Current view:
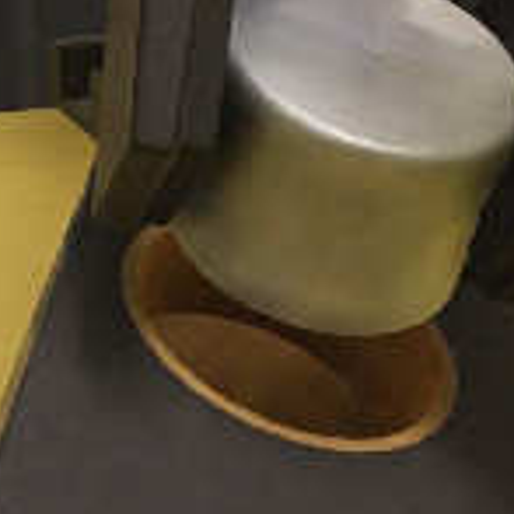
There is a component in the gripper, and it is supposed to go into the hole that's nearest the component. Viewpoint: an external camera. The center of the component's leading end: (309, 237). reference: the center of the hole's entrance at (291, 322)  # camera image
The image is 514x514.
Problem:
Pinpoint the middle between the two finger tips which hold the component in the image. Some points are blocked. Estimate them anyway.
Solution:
(341, 223)
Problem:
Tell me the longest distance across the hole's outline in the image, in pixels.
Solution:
330 px
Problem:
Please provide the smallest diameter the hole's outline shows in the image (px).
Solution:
184 px
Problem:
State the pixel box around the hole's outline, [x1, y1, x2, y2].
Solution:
[136, 218, 442, 439]
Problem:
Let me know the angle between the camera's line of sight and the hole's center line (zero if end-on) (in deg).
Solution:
56.0 deg
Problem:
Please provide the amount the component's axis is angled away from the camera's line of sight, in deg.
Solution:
52.1 deg
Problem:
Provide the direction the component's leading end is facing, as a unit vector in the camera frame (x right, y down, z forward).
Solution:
[-0.22, 0.78, 0.58]
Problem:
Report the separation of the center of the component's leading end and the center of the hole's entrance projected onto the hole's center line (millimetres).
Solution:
11.1 mm
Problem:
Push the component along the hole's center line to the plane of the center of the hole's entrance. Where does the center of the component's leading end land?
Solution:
(268, 324)
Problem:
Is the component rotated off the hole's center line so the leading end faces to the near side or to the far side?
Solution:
far side
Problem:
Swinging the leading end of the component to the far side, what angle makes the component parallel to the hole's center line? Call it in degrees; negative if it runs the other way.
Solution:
-6.5
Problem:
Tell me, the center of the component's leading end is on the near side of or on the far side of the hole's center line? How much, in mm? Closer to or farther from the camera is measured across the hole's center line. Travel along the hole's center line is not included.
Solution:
near side, 2.0 mm
